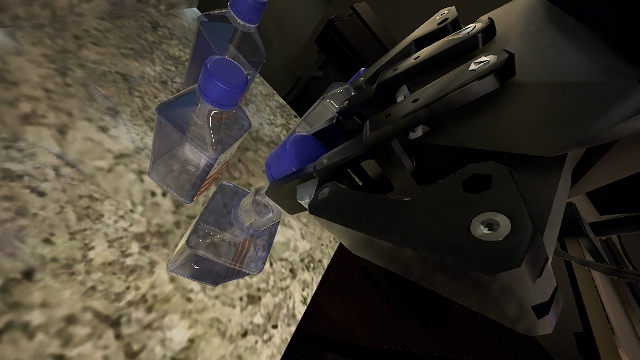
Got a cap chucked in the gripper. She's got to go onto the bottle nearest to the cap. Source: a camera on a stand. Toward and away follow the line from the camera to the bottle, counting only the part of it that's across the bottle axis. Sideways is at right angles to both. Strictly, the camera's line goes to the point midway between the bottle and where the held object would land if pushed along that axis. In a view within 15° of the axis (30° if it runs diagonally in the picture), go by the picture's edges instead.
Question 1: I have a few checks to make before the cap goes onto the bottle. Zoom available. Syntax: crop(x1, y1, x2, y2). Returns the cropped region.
crop(230, 110, 350, 230)
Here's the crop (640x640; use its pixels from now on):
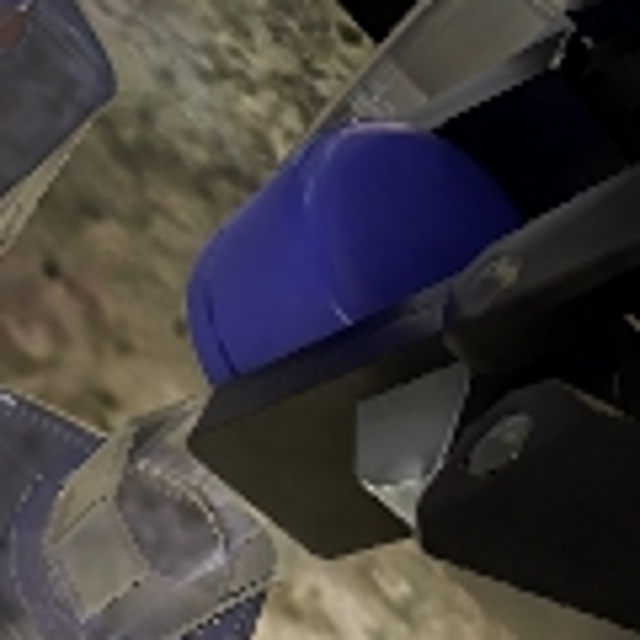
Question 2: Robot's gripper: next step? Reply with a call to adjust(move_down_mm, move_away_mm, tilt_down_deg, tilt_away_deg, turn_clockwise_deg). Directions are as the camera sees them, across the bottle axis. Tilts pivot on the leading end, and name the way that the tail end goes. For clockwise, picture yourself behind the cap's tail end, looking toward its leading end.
adjust(6.6, -12.0, -2, -1, 0)
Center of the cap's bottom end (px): (318, 335)
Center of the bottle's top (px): (211, 498)
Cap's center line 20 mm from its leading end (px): (421, 253)
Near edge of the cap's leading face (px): (226, 407)
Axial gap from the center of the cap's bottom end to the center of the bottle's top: 1.94 cm
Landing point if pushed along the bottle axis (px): (241, 402)
